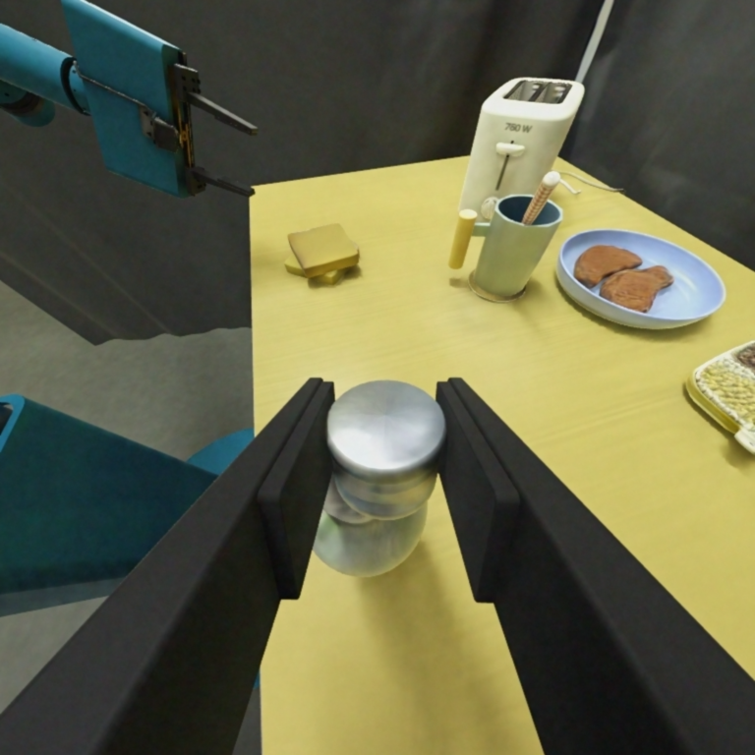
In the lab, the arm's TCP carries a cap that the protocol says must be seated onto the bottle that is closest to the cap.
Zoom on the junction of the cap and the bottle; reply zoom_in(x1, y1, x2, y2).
zoom_in(300, 370, 530, 600)
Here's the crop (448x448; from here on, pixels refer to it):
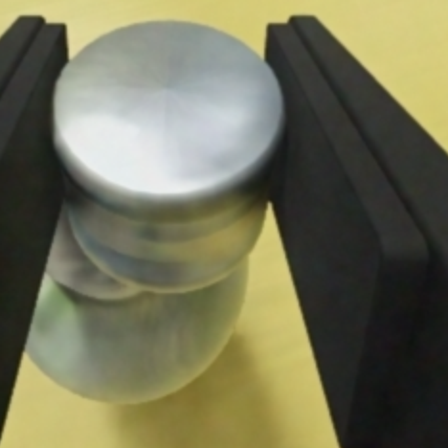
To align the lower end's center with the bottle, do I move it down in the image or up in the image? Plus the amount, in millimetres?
Up, 1 mm
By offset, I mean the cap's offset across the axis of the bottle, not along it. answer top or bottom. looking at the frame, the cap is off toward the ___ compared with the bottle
bottom
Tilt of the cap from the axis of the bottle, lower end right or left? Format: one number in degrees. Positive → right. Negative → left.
0
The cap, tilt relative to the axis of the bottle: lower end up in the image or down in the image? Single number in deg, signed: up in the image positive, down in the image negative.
-20
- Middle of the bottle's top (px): [100, 196]
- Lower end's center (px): [166, 194]
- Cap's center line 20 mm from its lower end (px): [166, 102]
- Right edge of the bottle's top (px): [184, 196]
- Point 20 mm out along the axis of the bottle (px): [83, 161]
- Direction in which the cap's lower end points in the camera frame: [0.02, 0.79, 0.61]
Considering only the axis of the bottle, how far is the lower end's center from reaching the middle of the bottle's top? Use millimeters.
Hard to tell when looking along the axis: about 2 to 13 mm. A side view would settle it.
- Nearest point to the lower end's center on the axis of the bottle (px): [94, 185]
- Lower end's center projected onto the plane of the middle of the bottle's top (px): [166, 205]
